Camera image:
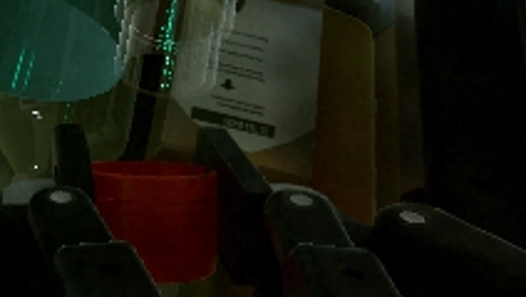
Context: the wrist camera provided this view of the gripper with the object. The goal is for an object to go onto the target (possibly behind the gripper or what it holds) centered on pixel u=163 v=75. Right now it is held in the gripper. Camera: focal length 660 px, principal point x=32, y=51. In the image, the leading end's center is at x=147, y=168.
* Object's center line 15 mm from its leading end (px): x=147, y=232
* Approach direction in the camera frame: [0.24, -0.85, 0.46]
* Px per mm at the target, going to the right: 4.0
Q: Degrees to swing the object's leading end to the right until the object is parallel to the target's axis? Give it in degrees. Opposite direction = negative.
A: 9
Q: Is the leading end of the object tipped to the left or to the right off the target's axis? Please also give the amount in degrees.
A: 9° left
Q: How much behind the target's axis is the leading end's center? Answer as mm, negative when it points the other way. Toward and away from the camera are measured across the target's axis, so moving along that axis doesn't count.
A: -3
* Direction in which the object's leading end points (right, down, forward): [0.02, -1.00, 0.05]
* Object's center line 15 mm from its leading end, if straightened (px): x=137, y=230
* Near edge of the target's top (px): x=167, y=50
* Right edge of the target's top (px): x=215, y=84
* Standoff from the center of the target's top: 27 mm
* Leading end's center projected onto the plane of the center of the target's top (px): x=164, y=69
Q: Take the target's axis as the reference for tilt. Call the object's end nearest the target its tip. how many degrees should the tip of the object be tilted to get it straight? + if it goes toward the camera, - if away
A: -27°
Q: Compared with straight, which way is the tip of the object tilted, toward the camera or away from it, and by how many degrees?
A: Toward the camera, 27°
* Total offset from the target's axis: 3 mm
